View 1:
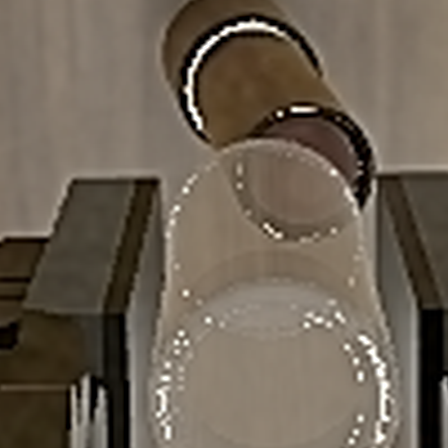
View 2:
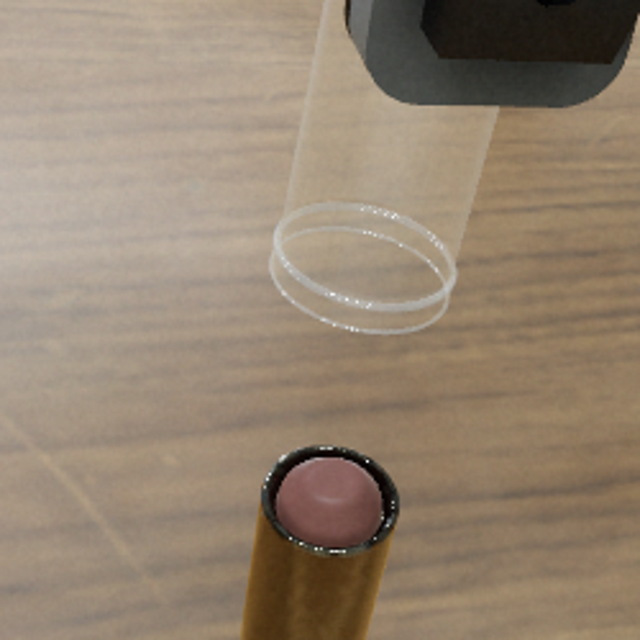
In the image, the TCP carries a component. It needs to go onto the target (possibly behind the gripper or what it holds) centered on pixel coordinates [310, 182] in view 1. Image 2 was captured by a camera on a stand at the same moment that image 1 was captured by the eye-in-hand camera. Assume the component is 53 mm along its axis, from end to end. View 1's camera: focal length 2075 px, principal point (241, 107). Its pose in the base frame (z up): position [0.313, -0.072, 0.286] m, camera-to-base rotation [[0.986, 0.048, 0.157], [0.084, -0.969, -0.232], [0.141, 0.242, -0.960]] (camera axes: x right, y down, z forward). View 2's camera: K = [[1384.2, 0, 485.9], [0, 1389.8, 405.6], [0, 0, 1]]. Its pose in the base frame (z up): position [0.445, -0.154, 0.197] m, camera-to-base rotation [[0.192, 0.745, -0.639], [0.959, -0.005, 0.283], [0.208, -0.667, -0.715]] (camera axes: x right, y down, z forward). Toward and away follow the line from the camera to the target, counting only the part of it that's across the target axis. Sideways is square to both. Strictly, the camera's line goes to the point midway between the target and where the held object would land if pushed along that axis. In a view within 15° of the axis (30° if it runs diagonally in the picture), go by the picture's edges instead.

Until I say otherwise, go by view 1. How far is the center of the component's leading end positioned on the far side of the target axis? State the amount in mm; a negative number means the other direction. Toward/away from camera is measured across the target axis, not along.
-5.0

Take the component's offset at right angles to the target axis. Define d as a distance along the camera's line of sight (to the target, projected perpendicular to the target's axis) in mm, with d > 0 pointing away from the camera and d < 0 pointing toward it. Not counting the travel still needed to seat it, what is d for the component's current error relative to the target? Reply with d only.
-5.0

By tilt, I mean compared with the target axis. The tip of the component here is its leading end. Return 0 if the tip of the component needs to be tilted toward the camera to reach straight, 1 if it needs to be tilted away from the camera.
0

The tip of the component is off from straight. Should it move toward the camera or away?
toward

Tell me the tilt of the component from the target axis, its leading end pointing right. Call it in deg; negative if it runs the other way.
+5

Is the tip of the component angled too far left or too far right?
Too far right
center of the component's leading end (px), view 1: (265, 234)
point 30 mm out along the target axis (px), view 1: (368, 275)
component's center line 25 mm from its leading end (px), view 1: (269, 302)
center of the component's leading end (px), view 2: (360, 279)
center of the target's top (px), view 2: (335, 478)
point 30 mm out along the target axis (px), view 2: (378, 269)
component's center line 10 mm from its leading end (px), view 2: (380, 192)
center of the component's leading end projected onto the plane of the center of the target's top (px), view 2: (332, 421)
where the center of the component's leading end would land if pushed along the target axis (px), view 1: (233, 172)
